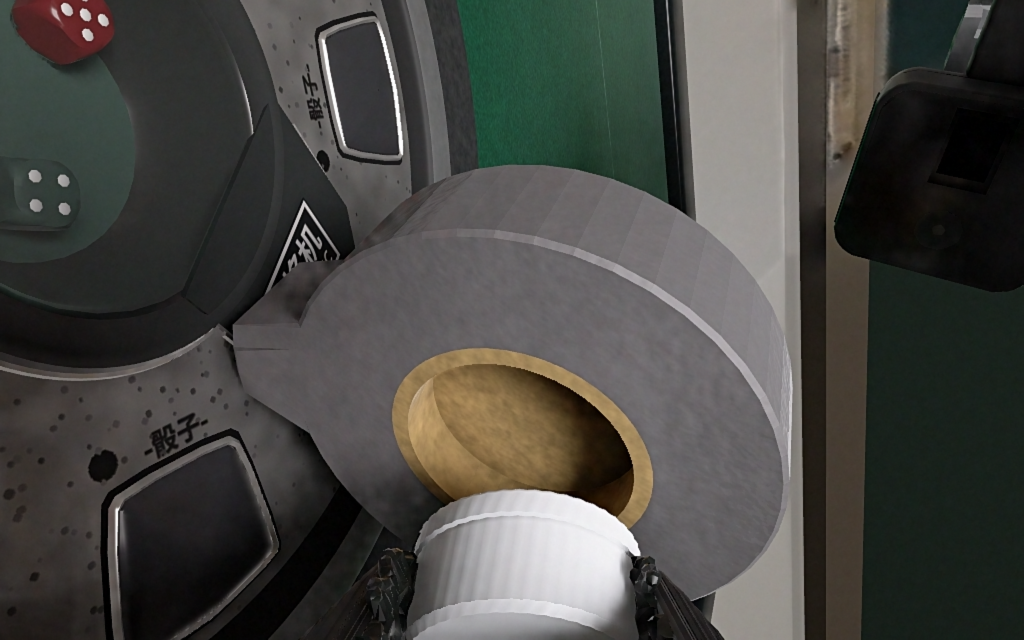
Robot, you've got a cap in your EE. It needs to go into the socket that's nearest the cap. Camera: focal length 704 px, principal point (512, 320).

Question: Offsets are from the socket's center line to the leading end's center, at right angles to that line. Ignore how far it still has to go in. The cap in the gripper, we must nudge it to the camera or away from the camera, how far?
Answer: To the camera, 7.1 mm.
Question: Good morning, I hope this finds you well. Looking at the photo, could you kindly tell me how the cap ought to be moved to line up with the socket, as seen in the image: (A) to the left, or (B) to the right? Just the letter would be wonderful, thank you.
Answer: A
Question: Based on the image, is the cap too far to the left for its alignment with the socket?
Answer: No
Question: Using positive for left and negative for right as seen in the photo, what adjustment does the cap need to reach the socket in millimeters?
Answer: +6.6 mm
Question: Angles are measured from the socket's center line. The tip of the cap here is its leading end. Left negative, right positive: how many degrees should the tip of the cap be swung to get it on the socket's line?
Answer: 15.3°
